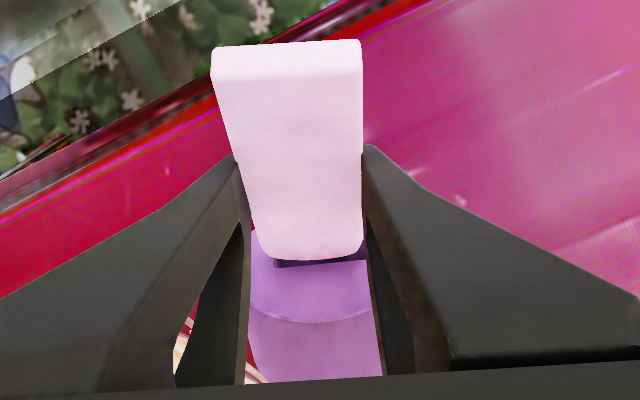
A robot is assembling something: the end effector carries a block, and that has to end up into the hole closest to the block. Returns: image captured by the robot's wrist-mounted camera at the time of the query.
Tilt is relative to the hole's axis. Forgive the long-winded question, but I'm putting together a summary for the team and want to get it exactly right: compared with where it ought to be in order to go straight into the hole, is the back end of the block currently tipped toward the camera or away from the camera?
Toward
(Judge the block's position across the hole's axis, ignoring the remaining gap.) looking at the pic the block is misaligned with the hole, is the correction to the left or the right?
to the right
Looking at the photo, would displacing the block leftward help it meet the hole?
No
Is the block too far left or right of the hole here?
left
